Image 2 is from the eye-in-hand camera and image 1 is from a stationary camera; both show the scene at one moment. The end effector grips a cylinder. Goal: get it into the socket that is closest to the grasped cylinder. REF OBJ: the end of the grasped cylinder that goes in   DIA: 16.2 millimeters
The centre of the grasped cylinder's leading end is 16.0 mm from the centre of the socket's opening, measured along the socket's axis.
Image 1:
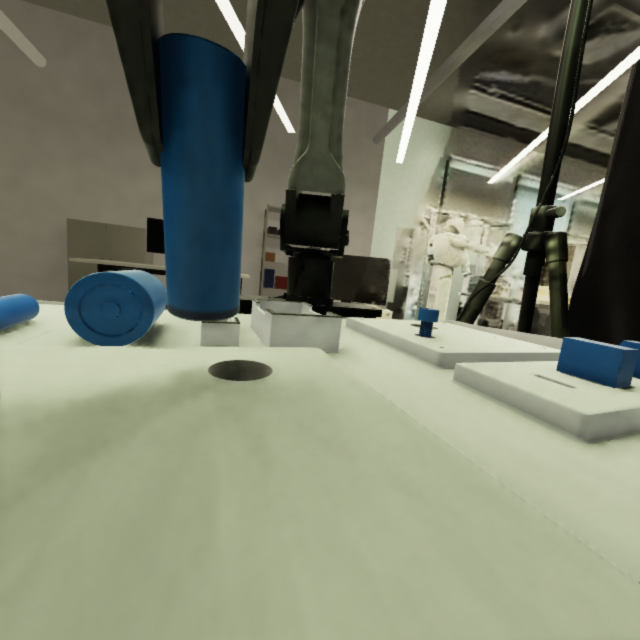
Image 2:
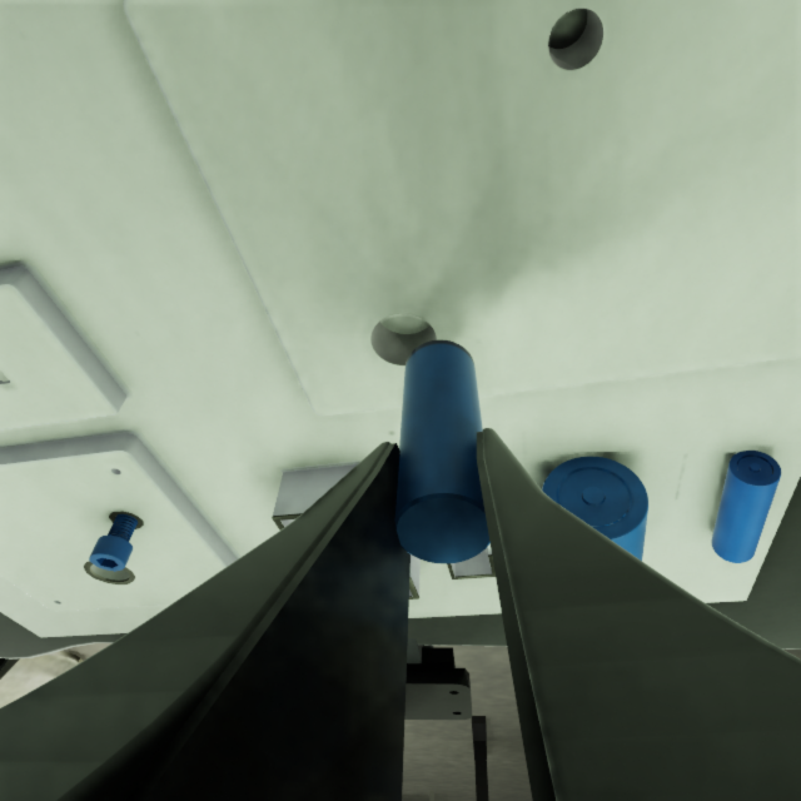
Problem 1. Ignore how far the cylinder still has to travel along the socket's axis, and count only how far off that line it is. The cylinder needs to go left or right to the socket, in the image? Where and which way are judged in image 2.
Left

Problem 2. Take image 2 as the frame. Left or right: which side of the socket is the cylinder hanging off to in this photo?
right

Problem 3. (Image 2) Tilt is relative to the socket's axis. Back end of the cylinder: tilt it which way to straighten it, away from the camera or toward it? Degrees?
Away from the camera, 10°

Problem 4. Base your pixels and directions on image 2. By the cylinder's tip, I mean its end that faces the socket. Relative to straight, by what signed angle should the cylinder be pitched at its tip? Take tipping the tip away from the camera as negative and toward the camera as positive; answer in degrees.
+10°

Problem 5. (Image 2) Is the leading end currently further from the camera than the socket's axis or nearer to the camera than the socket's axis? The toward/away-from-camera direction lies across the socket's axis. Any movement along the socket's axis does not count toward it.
nearer

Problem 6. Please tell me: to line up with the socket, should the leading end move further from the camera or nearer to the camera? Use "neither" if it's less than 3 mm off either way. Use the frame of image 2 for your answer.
further
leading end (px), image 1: (204, 310)
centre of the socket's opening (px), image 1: (241, 369)
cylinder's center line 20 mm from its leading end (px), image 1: (205, 224)
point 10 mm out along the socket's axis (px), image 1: (243, 333)
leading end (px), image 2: (439, 369)
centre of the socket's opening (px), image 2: (403, 341)
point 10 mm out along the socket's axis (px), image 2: (401, 366)
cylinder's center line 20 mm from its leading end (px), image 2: (440, 420)
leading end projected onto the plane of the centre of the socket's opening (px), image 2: (439, 327)
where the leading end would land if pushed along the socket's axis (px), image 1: (202, 373)
